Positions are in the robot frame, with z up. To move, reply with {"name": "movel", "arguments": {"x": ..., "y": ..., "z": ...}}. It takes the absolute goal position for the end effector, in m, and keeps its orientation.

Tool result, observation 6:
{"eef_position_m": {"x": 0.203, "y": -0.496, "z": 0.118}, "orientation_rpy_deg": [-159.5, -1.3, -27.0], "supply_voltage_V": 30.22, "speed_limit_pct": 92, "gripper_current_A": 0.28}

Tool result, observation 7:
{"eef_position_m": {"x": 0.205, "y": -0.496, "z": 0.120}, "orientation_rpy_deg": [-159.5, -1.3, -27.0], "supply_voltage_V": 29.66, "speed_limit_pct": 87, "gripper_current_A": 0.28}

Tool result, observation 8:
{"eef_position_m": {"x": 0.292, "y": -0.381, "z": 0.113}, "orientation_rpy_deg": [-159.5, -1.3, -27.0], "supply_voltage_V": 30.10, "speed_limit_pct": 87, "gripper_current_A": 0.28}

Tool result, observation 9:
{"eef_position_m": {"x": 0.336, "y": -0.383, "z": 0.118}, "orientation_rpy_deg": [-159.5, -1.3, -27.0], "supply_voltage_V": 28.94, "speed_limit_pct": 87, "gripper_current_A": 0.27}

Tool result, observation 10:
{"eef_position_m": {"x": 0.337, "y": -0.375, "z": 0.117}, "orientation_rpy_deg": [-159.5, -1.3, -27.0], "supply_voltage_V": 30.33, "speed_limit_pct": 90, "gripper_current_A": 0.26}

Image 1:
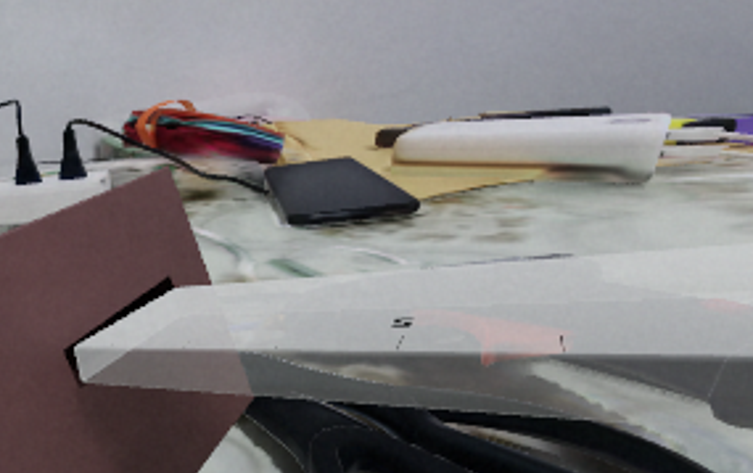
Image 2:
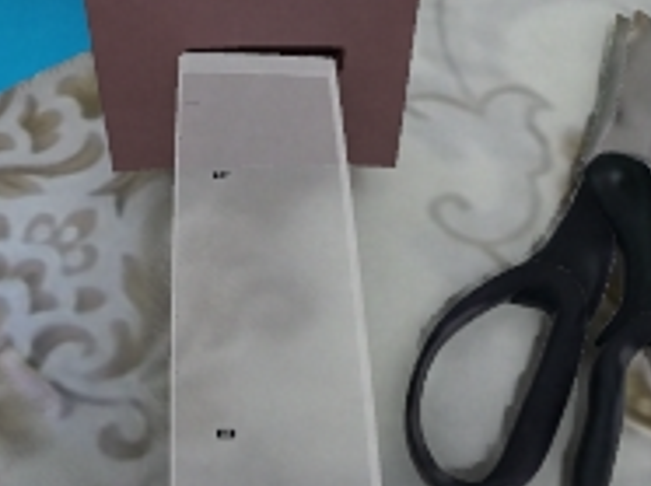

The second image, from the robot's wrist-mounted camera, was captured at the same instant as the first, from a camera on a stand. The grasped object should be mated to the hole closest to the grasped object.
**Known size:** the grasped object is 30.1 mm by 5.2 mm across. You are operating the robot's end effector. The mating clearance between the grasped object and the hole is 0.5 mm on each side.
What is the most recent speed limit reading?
90%

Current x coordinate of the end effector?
0.337
